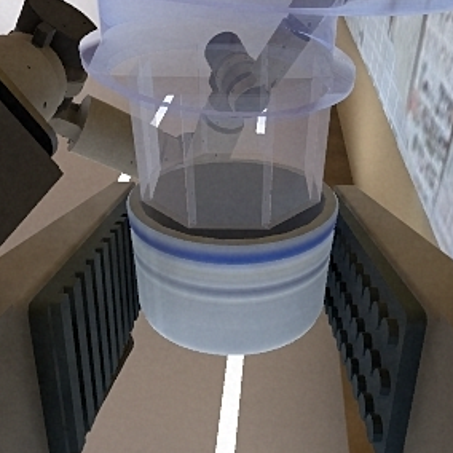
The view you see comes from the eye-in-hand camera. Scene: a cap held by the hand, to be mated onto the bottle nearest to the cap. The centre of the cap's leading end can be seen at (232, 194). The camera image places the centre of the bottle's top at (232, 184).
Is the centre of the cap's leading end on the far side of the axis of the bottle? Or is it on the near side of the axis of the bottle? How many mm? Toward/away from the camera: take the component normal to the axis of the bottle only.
far side, 2 mm
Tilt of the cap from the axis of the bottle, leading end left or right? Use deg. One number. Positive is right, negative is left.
1
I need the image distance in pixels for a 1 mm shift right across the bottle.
6.4
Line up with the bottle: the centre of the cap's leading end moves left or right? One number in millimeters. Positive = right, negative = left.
0
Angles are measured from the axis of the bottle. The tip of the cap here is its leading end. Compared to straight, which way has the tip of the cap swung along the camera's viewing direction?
Away from the camera
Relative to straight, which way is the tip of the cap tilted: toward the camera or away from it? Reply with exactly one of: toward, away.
away
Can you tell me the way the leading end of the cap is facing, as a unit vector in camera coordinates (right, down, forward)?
[0.00, -0.83, -0.56]
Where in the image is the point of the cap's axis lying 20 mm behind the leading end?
(231, 296)
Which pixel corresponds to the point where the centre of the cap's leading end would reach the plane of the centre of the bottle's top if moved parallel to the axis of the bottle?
(232, 179)
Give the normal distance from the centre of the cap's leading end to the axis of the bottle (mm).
2 mm
